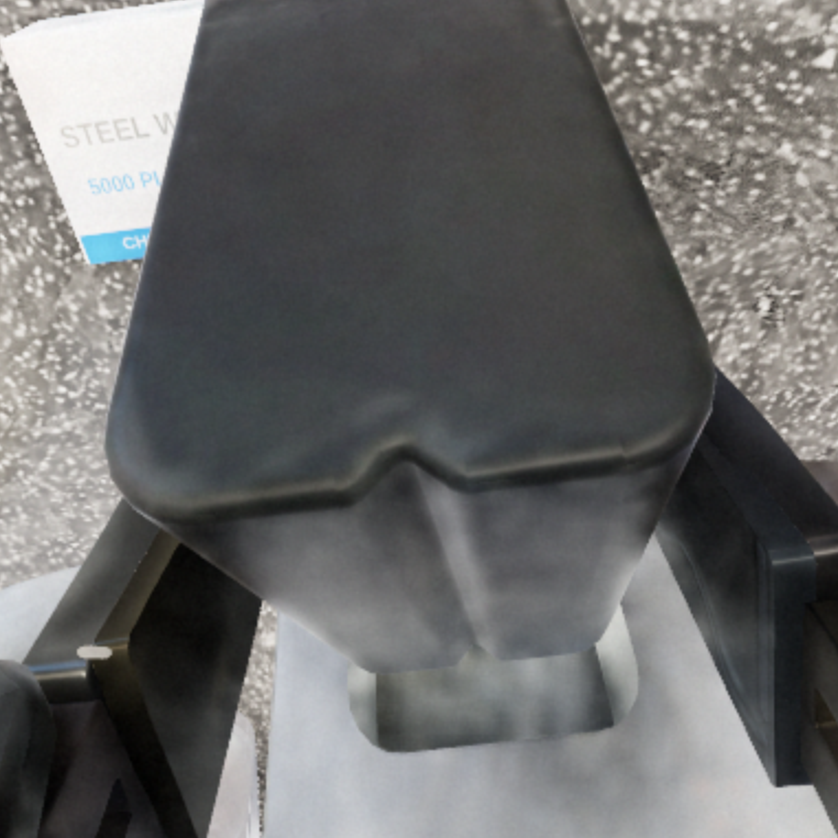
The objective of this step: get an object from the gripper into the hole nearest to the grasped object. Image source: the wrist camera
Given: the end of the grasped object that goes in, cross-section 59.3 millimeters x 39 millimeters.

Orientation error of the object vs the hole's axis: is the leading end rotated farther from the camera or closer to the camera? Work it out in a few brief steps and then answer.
Leading end at (454, 452)
50 mm back along its center line: (414, 278)
If it were straight, that would be at (429, 232)
The difference has a component of 40.9 px closer to the camera
At about 6.47 px/mm, that's 40.9 / 6.47 = 6.3 mm
Its tail end leans asin(6.3 / 50) = 7° that way, so its leading end points farther from the camera
Answer: farther

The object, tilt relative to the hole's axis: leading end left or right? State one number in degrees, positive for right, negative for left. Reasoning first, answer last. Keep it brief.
Leading end at (454, 452)
50 mm back along its center line: (414, 278)
If it were straight, that would be at (429, 232)
The difference has a component of 18.5 px left
At about 9.07 px/mm, that's 18.5 / 9.07 = 2.0 mm
Its tail end leans asin(2.0 / 50) = 2° that way, so its leading end points right
Answer: 2

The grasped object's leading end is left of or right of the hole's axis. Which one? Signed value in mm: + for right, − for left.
-1.3

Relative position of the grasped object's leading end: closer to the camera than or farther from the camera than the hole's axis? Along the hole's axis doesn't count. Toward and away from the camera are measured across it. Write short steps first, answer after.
Leading end at (454, 452), hole at (468, 512)
Gap along the axis ≈ 6.2 mm
Pushed straight in, it lands at (456, 470)
Its miss has a component of 42.6 px farther from the camera
Scale that way ≈ 5.89 px/mm
Offset = 42.6 / 5.89 = 7.2 mm
Answer: farther

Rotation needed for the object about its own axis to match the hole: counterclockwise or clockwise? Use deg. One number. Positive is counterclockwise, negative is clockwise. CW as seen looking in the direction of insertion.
1

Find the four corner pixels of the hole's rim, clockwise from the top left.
(345, 371), (548, 348), (656, 728), (348, 757)

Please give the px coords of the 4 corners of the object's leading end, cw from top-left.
(337, 315), (537, 288), (624, 654), (339, 679)

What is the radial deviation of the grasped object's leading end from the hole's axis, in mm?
7.3
